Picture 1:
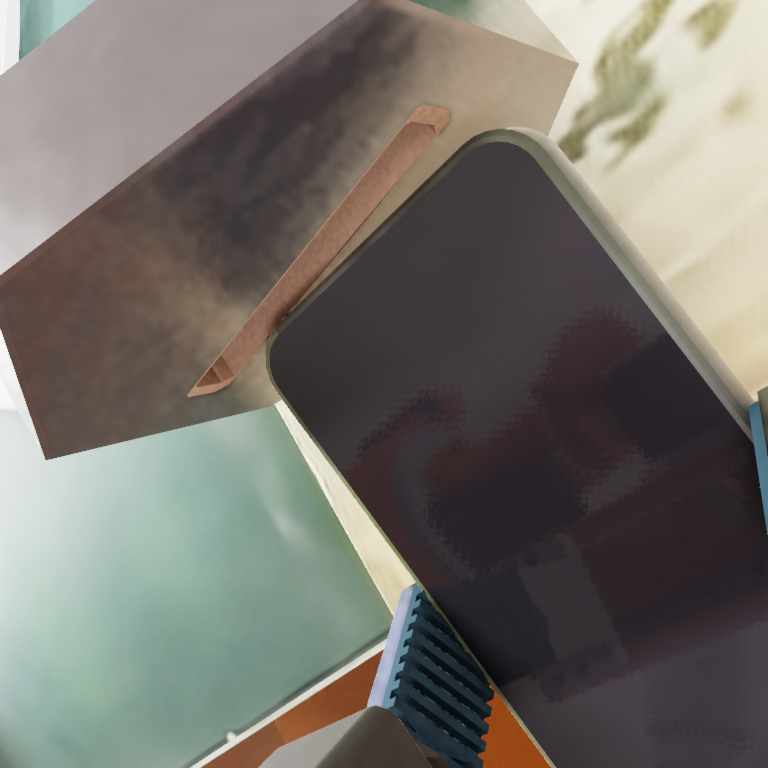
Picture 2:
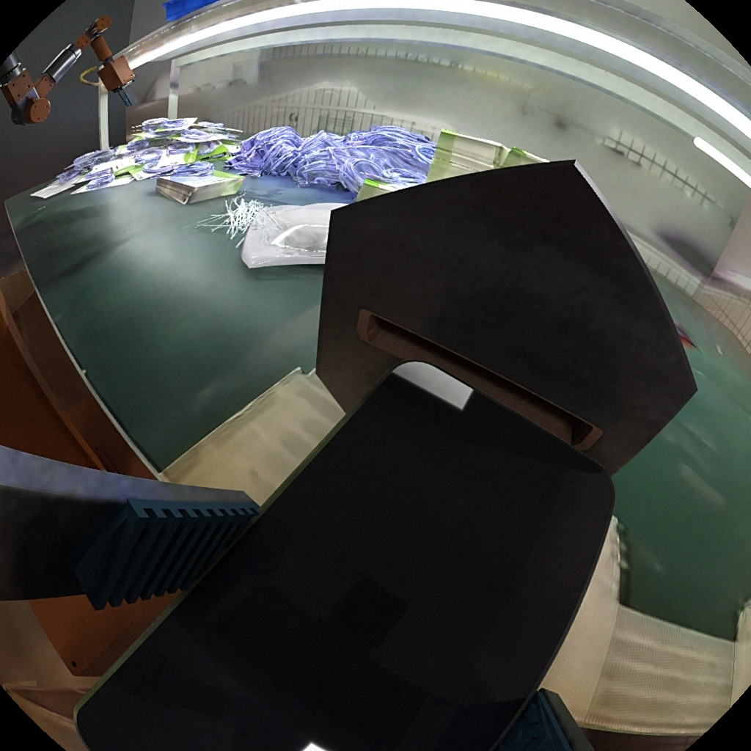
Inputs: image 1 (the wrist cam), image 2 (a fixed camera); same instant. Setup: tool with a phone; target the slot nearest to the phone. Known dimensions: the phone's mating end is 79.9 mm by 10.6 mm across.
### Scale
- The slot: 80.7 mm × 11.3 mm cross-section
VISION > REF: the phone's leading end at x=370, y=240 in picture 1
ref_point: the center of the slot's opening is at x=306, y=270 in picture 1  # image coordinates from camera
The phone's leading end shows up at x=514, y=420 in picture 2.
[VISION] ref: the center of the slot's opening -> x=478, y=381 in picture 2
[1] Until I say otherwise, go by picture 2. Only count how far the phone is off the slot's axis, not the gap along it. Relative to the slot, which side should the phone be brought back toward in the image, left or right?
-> Left
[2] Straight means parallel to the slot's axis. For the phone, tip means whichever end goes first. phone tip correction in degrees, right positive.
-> -7
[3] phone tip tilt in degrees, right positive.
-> 7
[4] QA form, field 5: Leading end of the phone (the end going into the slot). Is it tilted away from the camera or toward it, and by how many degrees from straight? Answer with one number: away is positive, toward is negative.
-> -10°
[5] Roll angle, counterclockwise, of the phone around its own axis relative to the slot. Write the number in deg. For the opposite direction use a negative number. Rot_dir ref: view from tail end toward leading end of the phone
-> 1
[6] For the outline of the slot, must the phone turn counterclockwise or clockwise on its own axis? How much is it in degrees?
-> clockwise, 1°
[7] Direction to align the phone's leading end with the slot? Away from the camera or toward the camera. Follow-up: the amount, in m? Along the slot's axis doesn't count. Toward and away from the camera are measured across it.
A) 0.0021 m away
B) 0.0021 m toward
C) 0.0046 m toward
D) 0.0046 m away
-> C
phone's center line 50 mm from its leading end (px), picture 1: x=521, y=443
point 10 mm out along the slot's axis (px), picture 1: x=331, y=307
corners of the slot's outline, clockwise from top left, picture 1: x=408, y=120, x=442, y=126, x=230, y=380, x=194, y=387
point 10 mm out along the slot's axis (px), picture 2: x=469, y=401
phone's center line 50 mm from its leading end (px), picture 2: x=429, y=567
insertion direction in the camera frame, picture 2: [0.48, -0.55, 0.68]
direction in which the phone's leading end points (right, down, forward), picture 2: [0.59, -0.63, 0.52]
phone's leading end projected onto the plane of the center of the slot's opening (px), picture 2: x=517, y=408
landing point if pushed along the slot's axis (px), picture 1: x=354, y=218
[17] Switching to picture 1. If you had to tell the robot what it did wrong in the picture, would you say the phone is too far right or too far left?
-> I'd say it's too far right.
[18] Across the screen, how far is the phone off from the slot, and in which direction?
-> 14.1 mm to the right
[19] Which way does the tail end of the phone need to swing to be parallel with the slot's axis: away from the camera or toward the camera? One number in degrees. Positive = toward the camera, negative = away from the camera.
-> 12
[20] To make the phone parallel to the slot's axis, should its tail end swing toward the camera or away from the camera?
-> toward
